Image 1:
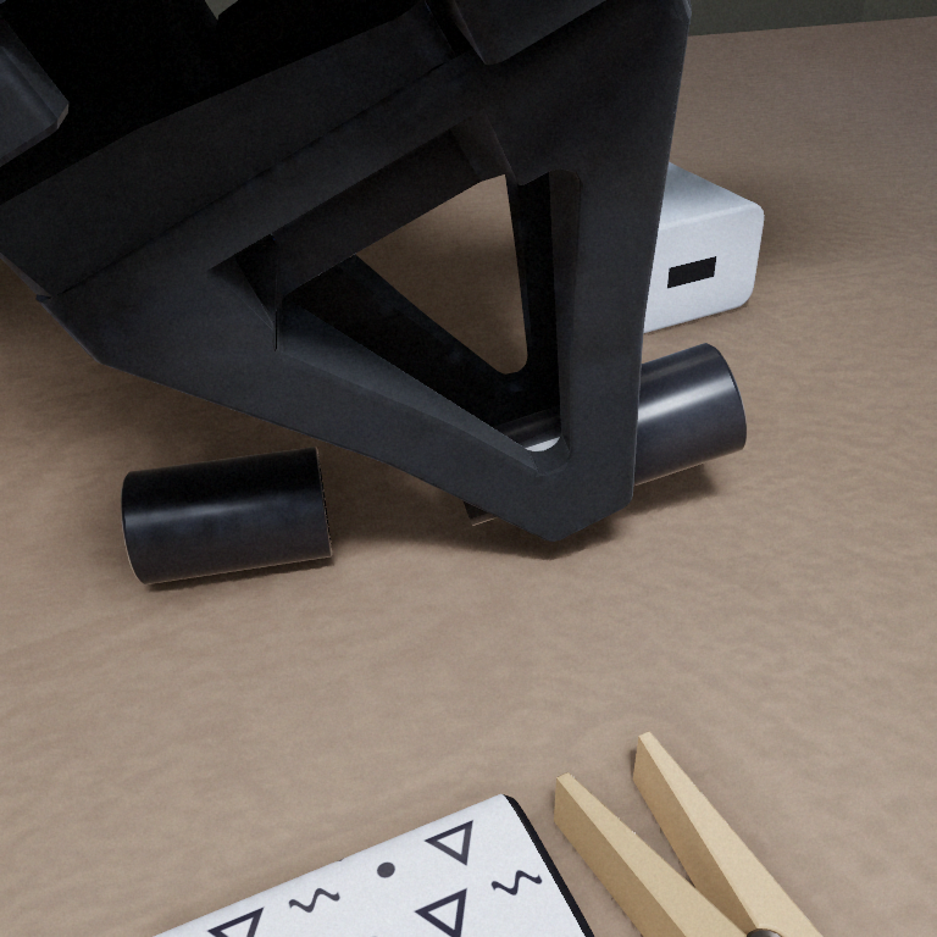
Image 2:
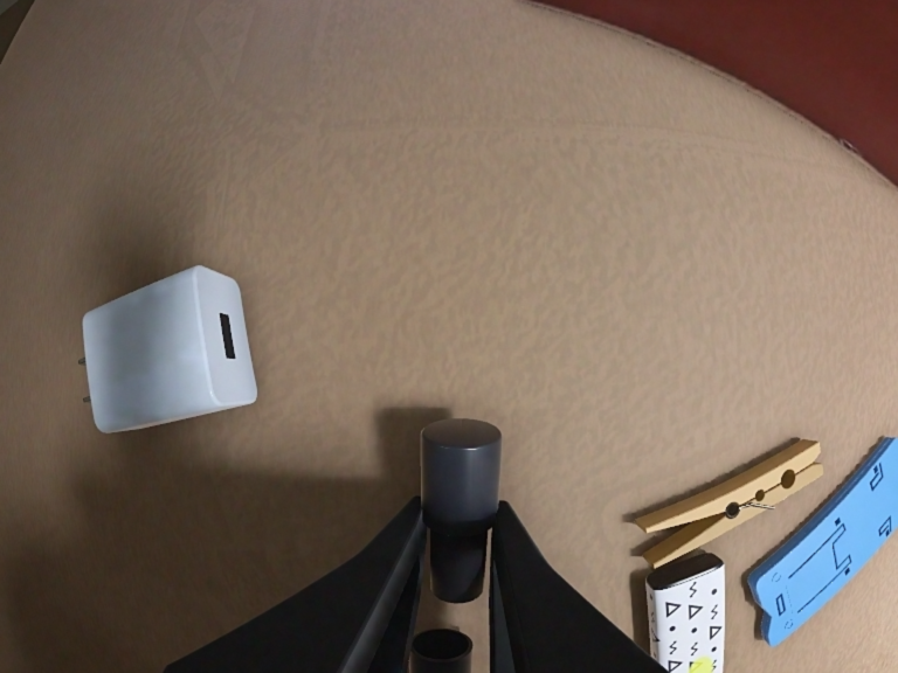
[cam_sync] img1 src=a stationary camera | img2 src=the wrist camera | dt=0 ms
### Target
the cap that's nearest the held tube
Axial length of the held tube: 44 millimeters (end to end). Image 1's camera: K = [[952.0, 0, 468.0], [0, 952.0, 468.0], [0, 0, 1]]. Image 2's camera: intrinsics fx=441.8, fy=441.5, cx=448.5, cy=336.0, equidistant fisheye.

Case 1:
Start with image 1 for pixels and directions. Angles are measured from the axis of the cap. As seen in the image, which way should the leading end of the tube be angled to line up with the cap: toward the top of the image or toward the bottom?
top
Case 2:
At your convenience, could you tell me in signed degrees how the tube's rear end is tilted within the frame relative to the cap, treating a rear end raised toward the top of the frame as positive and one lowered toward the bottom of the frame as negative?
+10°
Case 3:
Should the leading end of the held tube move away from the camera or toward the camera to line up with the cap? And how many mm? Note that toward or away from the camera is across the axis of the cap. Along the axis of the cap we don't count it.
Away, 5.0 mm
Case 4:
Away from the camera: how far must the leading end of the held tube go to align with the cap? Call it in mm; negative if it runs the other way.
5.0
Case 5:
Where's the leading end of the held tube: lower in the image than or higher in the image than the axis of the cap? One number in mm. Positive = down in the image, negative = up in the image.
0.4
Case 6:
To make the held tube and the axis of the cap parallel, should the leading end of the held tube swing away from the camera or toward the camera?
Toward
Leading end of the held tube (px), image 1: (459, 484)
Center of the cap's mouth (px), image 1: (324, 501)
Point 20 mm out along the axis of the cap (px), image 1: (449, 483)
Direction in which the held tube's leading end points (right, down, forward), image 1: [-0.95, 0.32, 0.02]
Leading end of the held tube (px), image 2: (457, 586)
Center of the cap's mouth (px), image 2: (440, 643)
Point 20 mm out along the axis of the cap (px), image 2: (441, 584)
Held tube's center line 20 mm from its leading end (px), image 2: (459, 523)
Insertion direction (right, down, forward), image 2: [-0.01, 1.00, -0.08]
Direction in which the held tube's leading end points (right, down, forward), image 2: [-0.02, 0.99, 0.15]
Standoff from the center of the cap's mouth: 20.9 mm
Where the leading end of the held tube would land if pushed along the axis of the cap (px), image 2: (455, 649)
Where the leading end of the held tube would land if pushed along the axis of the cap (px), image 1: (324, 503)
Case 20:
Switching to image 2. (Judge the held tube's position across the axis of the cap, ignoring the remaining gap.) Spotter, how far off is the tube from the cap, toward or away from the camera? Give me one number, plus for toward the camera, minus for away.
+2.9 mm
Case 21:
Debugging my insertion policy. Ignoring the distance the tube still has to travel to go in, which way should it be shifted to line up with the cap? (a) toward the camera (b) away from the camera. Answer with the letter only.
b
